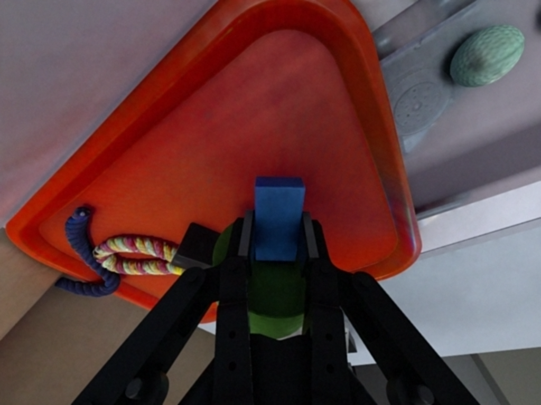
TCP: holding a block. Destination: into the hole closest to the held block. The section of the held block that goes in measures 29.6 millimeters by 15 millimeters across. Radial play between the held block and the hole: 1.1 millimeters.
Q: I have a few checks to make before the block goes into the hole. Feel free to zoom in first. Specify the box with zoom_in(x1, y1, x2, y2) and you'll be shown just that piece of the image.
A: zoom_in(210, 160, 350, 300)
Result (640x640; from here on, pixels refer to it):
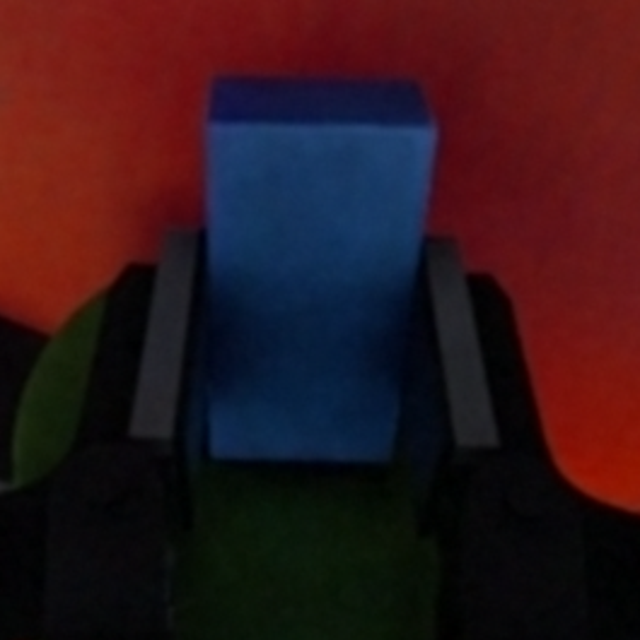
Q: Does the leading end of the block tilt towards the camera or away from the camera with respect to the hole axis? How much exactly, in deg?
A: 6 deg towards
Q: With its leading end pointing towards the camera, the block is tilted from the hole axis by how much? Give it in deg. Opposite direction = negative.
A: +6
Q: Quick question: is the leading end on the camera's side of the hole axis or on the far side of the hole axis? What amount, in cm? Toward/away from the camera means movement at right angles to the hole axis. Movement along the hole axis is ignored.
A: 0.2 cm to the camera's side
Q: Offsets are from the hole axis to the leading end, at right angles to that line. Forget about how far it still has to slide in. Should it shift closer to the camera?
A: No
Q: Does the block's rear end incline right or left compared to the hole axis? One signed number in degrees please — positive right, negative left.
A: -10
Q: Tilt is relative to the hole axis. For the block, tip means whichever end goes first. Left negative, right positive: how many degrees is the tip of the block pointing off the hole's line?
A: 10°
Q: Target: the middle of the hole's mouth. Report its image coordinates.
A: (294, 428)
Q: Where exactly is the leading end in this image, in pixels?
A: (299, 429)
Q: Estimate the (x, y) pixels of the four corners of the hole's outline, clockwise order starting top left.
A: (207, 376), (382, 400), (387, 483), (197, 459)
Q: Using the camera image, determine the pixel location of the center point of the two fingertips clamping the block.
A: (306, 304)
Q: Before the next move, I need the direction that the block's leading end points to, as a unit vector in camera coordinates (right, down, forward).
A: [-0.03, 0.86, 0.51]
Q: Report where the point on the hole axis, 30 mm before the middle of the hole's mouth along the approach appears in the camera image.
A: (329, 309)
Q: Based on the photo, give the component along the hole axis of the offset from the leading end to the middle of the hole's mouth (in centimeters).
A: 0.3
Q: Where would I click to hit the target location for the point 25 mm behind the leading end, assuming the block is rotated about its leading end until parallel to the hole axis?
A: (328, 330)
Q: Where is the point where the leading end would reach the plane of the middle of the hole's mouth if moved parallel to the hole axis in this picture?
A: (295, 440)
